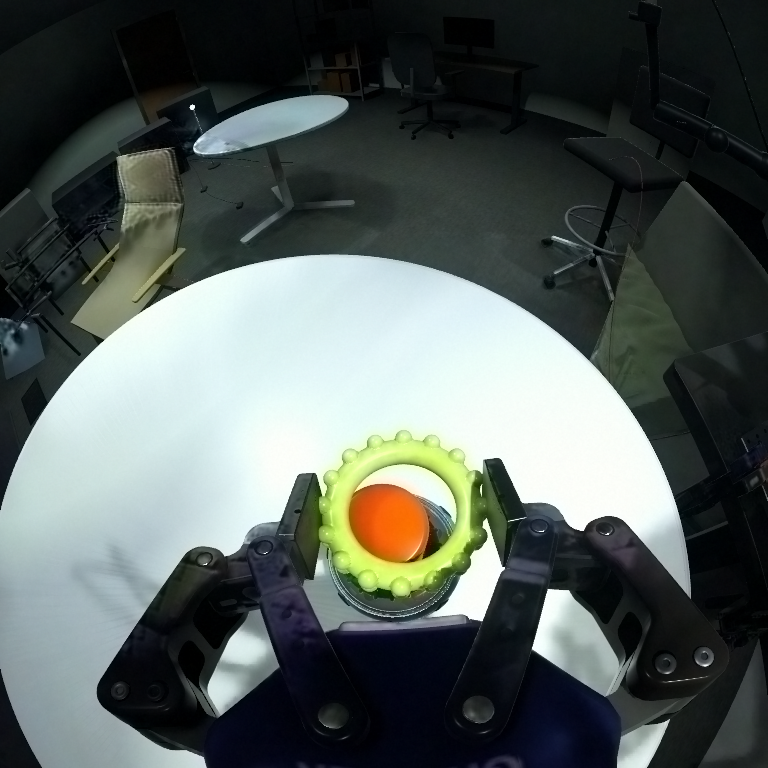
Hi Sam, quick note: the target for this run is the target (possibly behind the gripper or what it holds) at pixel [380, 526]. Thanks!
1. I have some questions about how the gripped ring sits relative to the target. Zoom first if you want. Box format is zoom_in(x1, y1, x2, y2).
zoom_in(270, 330, 520, 580)
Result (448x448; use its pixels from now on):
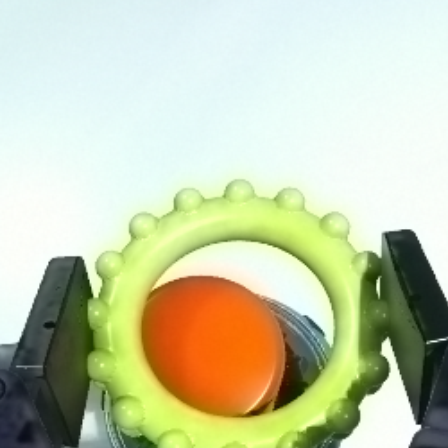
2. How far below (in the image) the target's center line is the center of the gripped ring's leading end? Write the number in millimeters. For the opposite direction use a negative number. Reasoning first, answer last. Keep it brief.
Lower end at [238, 335], target at [198, 352]
Gap along the axis ≈ 5.6 mm
Pushed straight on, it lands at [239, 339]
Its miss has a component of 12.2 px toward the top of the picture
Scale that way ≈ 4.14 px/mm
Offset = 12.2 / 4.14 = 2.9 mm
Answer: -2.9
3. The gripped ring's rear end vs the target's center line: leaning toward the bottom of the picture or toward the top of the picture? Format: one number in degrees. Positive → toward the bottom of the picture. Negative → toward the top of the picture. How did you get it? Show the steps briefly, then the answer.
Lower end at [238, 335]
10 mm back along its center line: [237, 321]
If it were straight, that would be at [236, 325]
The difference has a component of 4.1 px toward the top of the picture
At about 4.54 px/mm, that's 4.1 / 4.54 = 0.9 mm
Its rear end leans asin(0.9 / 10) = 5° that way, so its lower end points toward the bottom of the picture
Answer: -5
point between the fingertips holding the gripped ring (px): [232, 263]
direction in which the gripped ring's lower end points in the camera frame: [0.08, 0.60, 0.80]
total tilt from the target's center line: 5°
